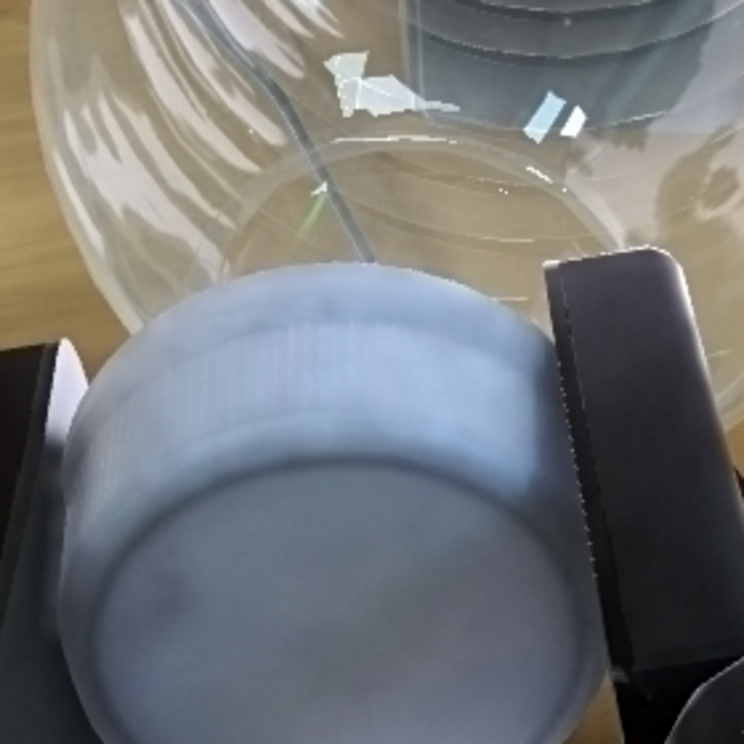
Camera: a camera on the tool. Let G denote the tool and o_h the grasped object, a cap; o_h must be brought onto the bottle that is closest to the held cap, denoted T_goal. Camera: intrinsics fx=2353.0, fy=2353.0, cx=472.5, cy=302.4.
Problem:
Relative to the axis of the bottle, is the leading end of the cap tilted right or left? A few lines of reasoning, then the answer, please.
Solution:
Leading end at (338, 488)
10 mm back along its center line: (341, 619)
If it were straight, that would be at (308, 614)
The difference has a component of 33.7 px right
At about 20.78 px/mm, that's 33.7 / 20.78 = 1.6 mm
Its rear end leans asin(1.6 / 10) = 9° that way, so its leading end points left
So: left
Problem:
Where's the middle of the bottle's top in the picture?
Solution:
(419, 360)
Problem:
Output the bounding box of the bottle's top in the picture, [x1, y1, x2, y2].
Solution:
[177, 145, 663, 550]
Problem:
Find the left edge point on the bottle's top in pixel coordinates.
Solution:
(175, 306)
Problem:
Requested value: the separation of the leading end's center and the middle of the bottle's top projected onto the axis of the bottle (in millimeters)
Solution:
12.4 mm
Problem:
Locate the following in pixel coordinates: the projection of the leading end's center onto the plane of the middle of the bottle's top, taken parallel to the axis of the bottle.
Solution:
(371, 352)
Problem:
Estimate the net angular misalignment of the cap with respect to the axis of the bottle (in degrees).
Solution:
9°
